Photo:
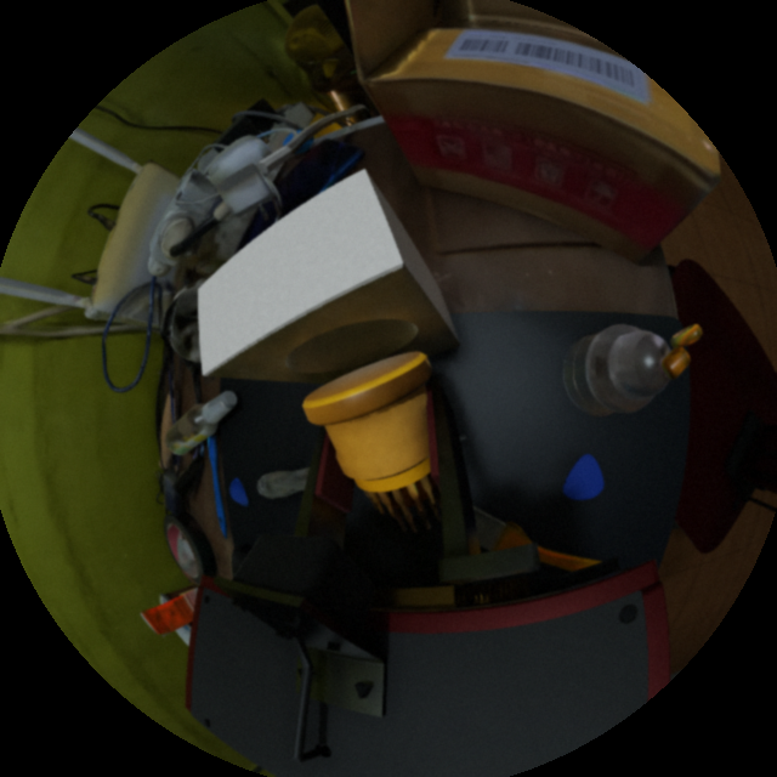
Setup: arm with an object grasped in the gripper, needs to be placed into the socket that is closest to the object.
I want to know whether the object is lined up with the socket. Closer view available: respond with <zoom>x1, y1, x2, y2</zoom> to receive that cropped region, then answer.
<zoom>190, 280, 550, 640</zoom>
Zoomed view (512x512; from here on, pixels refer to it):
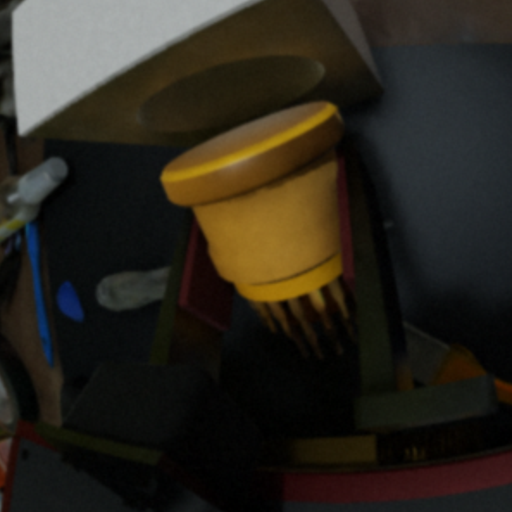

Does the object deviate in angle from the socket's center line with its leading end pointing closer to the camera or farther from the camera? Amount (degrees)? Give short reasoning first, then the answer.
If it were straight, the object would be seen about 78° from end-on
It's seen about 97° from end-on
Its back end leans 97 - 78 = 19° farther from the camera, so its leading end points closer to the camera
=> closer, 19°

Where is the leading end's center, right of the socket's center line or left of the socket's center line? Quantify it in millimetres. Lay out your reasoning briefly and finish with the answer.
Leading end at (245, 133), socket at (231, 99)
Gap along the axis ≈ 11.5 mm
Pushed straight in, it lands at (235, 97)
Its miss has a component of 4.0 px right
Scale that way ≈ 3.29 px/mm
Offset = 4.0 / 3.29 = 1.2 mm
=> right, 1.2 mm

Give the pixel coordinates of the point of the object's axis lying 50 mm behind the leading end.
(303, 273)

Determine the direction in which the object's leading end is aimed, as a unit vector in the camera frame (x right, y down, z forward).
[-0.36, -0.91, -0.20]

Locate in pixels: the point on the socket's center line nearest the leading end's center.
(241, 135)

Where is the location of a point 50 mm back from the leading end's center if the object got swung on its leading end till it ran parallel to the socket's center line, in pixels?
(291, 297)

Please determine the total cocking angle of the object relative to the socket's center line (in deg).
20°
